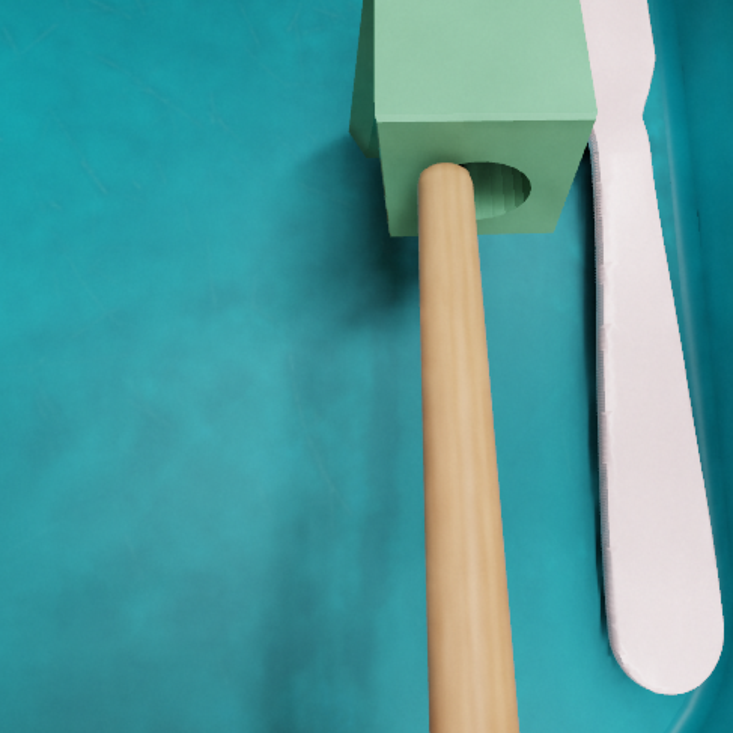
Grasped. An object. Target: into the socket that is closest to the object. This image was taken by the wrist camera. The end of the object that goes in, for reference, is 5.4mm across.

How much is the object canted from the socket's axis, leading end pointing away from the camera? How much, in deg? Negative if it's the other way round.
-1

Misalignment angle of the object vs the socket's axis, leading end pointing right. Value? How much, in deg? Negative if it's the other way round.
0

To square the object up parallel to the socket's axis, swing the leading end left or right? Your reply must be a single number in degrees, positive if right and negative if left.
0

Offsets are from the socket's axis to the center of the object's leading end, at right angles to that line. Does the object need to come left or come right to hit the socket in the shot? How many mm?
Right, 3 mm

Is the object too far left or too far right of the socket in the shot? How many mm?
Left, 3 mm

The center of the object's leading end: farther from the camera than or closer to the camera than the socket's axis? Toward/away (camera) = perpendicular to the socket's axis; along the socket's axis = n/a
Closer
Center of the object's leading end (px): [444, 173]
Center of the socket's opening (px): [476, 192]
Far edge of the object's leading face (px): [445, 187]
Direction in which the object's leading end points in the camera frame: [-0.06, -0.93, 0.35]
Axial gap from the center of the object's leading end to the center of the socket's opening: 1 mm
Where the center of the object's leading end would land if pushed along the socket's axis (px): [443, 162]
